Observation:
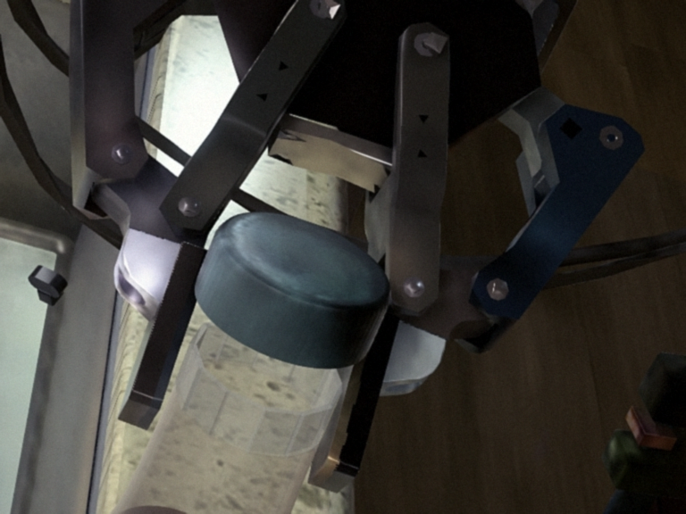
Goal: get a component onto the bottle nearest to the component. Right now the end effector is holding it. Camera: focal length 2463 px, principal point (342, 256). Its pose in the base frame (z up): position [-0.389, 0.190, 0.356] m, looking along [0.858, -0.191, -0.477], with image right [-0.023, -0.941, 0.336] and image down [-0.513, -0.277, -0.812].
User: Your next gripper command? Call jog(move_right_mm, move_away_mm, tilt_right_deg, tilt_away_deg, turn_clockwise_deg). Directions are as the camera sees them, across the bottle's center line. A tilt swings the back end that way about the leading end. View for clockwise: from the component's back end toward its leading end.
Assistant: jog(1.0, -3.3, 0, -4, 0)
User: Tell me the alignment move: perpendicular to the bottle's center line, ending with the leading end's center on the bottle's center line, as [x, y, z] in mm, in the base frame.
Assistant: [-3.4, -0.3, 0.0]
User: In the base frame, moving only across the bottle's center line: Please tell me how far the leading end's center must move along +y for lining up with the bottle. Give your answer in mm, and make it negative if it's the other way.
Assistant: 0
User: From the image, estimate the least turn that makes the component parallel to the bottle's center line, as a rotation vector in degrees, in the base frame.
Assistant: [-1, -4, 0]
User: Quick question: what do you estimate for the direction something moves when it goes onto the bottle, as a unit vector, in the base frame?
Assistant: [0.00, 0.00, -1.00]
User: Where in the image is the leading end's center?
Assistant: (281, 316)
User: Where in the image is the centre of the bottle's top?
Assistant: (267, 364)
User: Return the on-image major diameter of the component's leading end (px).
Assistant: 186
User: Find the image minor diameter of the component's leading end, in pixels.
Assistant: 83
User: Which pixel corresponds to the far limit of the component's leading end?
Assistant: (297, 279)
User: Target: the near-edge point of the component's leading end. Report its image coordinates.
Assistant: (265, 356)
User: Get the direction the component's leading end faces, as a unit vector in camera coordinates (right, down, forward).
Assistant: [-0.35, 0.84, 0.41]
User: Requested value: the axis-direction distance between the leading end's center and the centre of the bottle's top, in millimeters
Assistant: 11
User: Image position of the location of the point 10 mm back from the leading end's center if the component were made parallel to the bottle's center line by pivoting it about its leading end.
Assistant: (296, 280)
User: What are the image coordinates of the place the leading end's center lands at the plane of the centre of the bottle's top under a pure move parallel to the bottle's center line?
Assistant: (265, 356)
